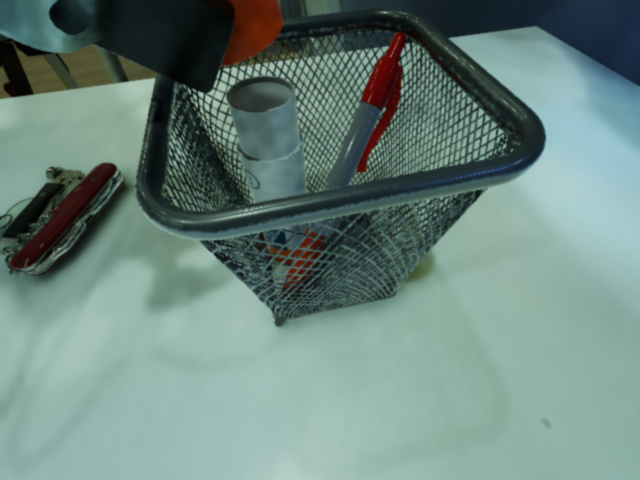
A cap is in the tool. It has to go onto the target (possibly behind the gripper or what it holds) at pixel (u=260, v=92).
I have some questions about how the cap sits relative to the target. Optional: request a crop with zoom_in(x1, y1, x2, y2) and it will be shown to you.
zoom_in(150, 0, 330, 180)
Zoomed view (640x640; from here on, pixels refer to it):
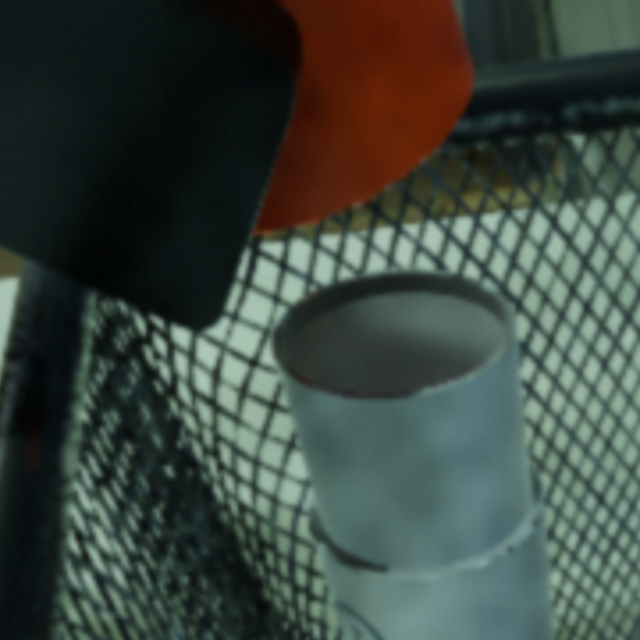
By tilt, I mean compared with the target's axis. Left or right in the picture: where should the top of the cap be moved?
Right
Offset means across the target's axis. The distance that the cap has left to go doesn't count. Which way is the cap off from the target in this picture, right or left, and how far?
Left, 3 mm
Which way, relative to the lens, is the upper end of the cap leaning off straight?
Toward the lens
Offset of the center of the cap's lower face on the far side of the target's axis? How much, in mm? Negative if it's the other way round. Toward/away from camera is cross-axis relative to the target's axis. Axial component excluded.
-2
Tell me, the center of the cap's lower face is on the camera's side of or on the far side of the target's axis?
Camera's side
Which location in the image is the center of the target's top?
[394, 328]
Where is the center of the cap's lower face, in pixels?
[314, 126]
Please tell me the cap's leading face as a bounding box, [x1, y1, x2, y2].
[160, 27, 474, 237]
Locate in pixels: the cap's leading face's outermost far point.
[296, 48]
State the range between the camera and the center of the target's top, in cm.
11.2 cm
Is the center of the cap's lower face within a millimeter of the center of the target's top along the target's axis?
No
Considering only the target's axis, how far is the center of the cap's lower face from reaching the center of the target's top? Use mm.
18 mm
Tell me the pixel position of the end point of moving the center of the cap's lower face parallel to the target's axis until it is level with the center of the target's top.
[363, 344]
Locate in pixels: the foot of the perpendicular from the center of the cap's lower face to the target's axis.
[352, 111]
